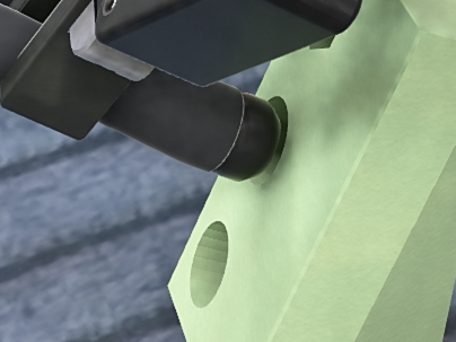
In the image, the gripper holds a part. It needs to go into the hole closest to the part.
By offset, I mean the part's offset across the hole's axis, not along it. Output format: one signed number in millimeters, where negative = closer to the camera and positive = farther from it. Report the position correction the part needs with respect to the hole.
6.2
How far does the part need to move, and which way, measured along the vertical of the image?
1.5 mm toward the top
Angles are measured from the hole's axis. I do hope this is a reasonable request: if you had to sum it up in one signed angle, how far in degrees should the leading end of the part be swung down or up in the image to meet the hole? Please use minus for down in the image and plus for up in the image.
+5°
